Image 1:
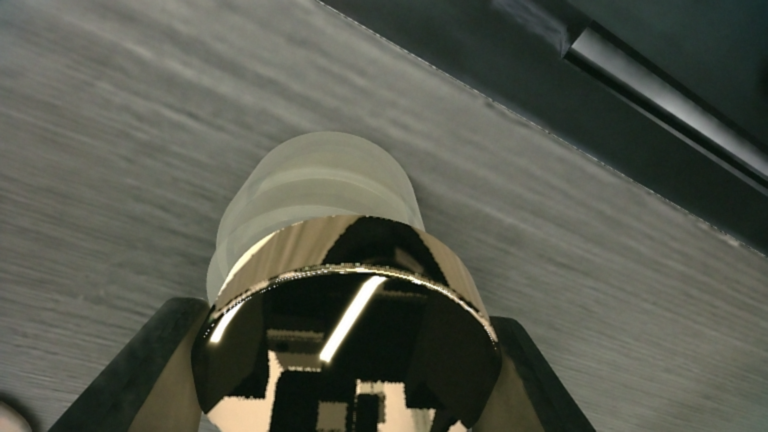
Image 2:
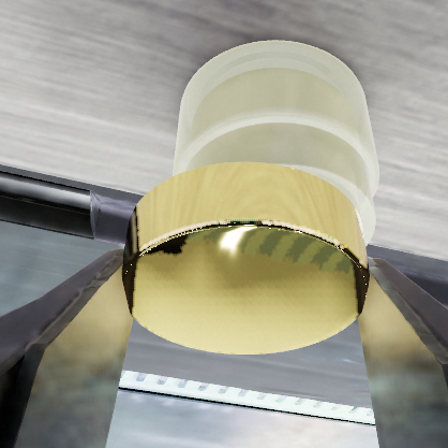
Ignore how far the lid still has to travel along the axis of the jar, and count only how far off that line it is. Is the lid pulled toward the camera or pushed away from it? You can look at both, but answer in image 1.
pushed
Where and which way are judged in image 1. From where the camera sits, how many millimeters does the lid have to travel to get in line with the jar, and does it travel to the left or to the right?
7.8 mm, to the left
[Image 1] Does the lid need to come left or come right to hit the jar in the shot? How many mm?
Left, 7.8 mm
